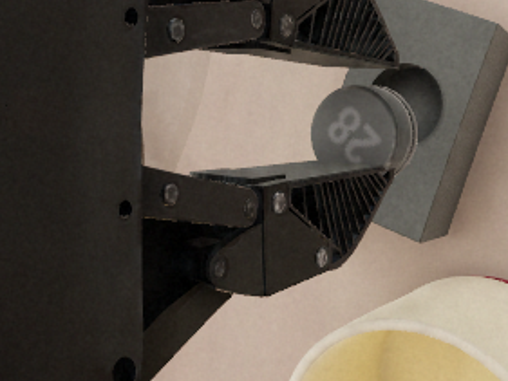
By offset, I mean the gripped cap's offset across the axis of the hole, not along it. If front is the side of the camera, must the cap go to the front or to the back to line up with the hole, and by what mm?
To the back, 9.4 mm.
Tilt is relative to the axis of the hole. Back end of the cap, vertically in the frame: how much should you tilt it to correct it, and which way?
4°, up
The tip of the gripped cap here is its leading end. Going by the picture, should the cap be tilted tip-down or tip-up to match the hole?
tip-down
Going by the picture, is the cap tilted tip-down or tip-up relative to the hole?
tip-up
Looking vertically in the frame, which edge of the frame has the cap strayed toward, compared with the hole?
The bottom edge
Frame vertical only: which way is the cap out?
Toward the bottom
